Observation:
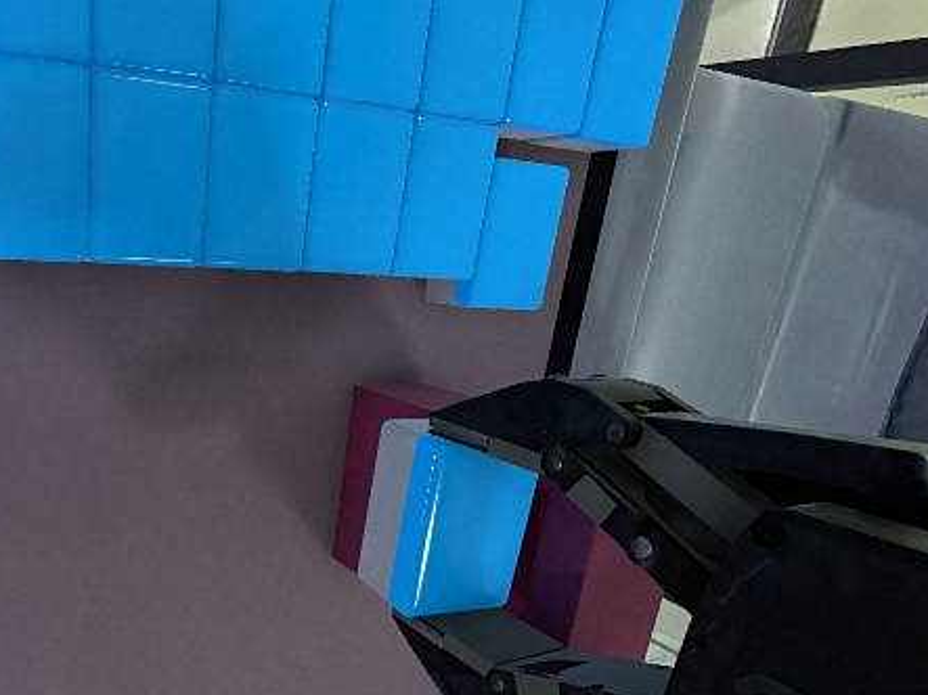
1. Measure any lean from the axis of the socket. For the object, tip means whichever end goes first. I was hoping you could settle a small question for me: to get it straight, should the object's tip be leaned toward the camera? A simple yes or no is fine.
No
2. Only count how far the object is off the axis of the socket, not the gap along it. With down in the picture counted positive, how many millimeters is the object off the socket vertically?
-13.7 mm
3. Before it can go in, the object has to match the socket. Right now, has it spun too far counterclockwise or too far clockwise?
clockwise
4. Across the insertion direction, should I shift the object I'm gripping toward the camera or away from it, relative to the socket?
I should shift it away from the camera.
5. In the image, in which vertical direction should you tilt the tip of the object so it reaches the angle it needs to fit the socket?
Up
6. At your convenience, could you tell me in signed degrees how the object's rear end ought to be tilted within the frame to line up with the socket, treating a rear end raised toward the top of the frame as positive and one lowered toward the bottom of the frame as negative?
-2°
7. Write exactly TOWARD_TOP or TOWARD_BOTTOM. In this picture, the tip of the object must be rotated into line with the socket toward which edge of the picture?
TOWARD_TOP
